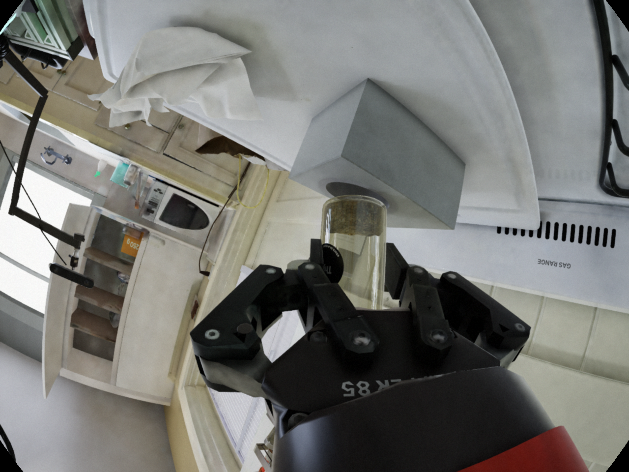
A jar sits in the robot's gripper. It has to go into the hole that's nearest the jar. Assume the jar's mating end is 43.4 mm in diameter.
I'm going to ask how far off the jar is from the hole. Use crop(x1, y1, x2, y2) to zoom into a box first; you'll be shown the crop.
crop(250, 110, 470, 330)
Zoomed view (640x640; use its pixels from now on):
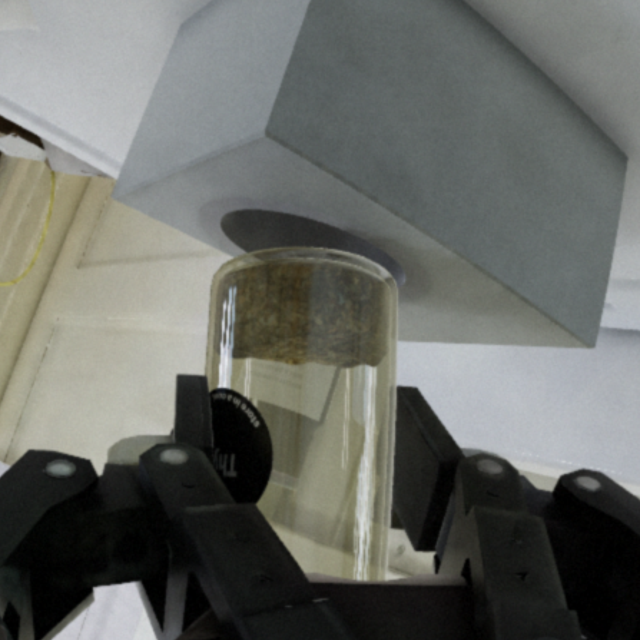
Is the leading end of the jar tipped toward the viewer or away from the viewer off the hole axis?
away
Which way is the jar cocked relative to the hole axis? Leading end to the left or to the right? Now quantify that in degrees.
left, 15.0°
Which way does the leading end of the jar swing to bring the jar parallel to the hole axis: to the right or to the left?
right
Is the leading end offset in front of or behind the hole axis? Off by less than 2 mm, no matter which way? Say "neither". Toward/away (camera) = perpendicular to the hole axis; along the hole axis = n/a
in front
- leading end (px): (305, 271)
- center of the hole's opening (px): (311, 253)
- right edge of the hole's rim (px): (403, 284)
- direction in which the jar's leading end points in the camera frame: [0.07, -0.98, 0.16]
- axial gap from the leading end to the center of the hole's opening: 6 mm
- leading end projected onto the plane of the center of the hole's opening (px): (313, 245)
